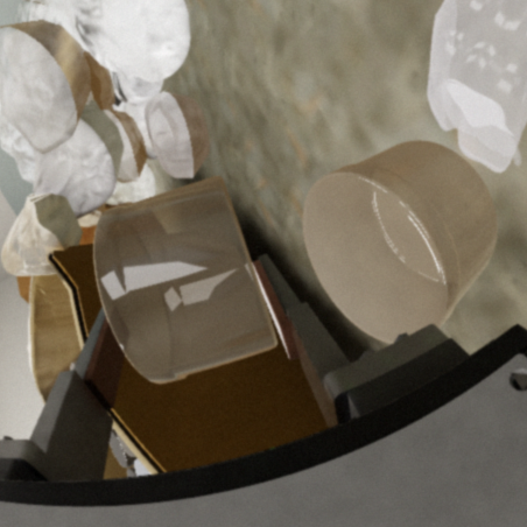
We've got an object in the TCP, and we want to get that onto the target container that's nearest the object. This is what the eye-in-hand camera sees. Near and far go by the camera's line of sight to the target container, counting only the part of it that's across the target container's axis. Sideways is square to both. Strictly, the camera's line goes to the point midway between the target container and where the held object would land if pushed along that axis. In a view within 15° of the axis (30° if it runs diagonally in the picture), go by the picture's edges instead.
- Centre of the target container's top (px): [362, 266]
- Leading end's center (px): [250, 260]
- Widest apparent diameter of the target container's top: 193 px
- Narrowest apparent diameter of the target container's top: 116 px
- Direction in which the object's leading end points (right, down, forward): [0.95, -0.32, -0.01]
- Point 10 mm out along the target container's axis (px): [348, 277]
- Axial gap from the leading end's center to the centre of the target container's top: 39 mm
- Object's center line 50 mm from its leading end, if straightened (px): [159, 306]
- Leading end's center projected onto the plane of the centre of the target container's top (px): [309, 228]
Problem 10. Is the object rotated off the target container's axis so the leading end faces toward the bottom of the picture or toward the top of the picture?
Down
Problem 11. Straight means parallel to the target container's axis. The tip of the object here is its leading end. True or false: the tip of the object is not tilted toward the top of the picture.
True
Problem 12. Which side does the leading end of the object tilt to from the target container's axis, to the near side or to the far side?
Near side
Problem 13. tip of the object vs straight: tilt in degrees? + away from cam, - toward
-18°
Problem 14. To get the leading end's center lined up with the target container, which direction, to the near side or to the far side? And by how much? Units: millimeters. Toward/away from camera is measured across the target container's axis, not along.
Near side, 24 mm
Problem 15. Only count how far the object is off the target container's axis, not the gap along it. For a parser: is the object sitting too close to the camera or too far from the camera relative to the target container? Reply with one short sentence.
It is too far from the camera.
